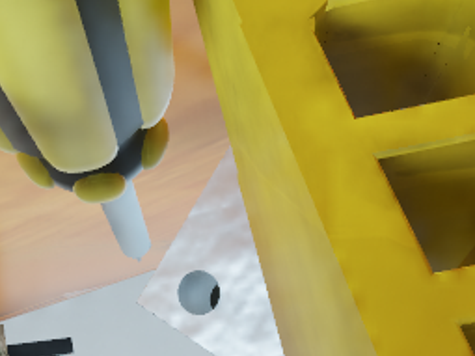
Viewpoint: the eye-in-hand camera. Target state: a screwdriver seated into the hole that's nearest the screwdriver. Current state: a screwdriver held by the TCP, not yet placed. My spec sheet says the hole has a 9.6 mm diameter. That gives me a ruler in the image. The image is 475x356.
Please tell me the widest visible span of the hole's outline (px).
45
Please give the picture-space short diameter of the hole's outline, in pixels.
43
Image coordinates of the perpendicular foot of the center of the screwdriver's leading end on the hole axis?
(162, 284)
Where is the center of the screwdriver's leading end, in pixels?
(139, 256)
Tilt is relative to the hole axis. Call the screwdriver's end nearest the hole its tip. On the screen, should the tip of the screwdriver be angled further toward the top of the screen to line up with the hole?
Yes
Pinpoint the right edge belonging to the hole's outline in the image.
(220, 292)
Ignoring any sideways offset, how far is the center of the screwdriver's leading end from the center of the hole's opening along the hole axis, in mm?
Hard to tell from nearly end-on: about 25 to 49 mm. A side view would settle it.
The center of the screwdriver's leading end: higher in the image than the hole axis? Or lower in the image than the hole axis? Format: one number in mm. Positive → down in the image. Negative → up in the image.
-5.4
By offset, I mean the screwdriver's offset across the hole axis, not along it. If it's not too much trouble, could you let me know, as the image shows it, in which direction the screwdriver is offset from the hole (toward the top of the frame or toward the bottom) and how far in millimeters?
Toward the top of the frame, 5.4 mm
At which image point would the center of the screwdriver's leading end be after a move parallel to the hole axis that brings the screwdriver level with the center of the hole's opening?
(178, 267)
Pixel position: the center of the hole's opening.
(198, 292)
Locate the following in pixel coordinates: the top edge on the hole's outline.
(198, 270)
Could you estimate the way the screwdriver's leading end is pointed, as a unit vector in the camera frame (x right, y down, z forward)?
[0.08, 0.34, 0.94]
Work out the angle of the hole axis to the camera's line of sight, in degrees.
14
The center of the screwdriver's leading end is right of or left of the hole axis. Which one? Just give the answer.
left
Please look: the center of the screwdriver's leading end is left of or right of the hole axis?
left
